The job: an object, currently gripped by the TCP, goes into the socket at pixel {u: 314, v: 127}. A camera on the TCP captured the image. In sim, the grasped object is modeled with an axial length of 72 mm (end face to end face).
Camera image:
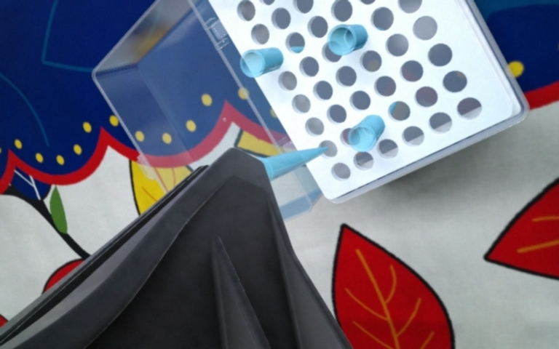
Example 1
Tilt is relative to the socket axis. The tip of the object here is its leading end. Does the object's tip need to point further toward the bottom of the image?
No
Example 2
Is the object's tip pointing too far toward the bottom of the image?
Yes
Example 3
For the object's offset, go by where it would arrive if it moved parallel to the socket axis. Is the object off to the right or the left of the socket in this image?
The right
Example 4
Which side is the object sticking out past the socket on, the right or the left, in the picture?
right
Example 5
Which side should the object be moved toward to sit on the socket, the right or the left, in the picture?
left
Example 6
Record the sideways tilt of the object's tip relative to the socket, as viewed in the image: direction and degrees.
Right, 4°
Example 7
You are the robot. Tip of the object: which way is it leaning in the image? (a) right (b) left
a
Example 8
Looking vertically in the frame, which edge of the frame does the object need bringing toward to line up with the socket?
The top edge
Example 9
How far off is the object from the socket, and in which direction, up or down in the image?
6.1 mm down
